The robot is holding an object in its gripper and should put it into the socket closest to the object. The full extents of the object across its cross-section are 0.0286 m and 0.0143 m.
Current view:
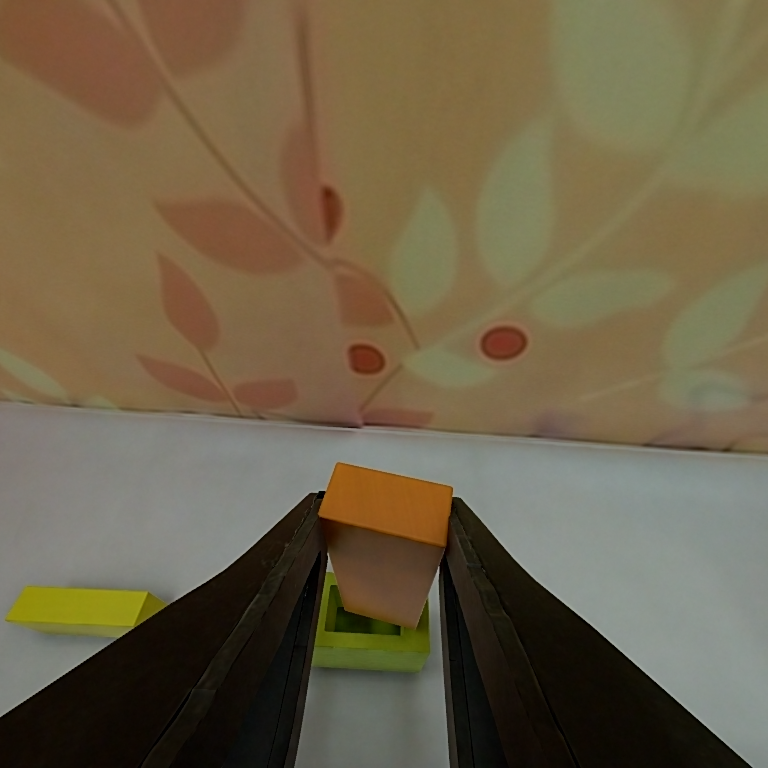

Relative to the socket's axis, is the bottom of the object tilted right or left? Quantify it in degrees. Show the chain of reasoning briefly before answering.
Bottom at (383, 600)
50 mm back along its center line: (385, 558)
If it were straight, that would be at (384, 554)
The difference has a component of 0.4 px right
At about 3.31 px/mm, that's 0.4 / 3.31 = 0.1 mm
Its top leans asin(0.1 / 50) = 0° that way
Answer: 0 degrees
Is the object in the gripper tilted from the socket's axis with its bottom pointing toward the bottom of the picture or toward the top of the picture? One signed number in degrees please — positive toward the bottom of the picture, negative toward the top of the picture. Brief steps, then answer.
Bottom at (383, 600)
50 mm back along its center line: (385, 558)
If it were straight, that would be at (384, 554)
The difference has a component of 3.3 px toward the bottom of the picture
At about 3.44 px/mm, that's 3.3 / 3.44 = 1.0 mm
Its top leans asin(1.0 / 50) = 1° that way, so its bottom points toward the top of the picture
Answer: -1
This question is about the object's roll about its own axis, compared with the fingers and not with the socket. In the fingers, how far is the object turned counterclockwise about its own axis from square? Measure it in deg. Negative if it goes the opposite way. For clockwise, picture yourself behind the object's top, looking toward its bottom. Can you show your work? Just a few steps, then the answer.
Across its bottom, its midline runs from (349, 591) to (418, 609)
Square in the fingers, that would run from (347, 598) to (419, 602)
So it's rolled about 10° clockwise
Answer: -10
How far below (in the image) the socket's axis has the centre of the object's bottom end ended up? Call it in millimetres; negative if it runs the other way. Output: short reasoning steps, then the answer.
Bottom at (383, 600), socket at (365, 609)
Gap along the axis ≈ 2.4 mm
Pushed straight in, it lands at (383, 601)
Its miss has a component of 7.4 px toward the top of the picture
Scale that way ≈ 2.82 px/mm
Offset = 7.4 / 2.82 = 2.6 mm
Answer: -2.6
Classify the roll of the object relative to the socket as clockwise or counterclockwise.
clockwise
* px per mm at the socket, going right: 2.5
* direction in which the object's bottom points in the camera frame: [-0.01, 0.68, 0.73]
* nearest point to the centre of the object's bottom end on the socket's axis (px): (365, 607)
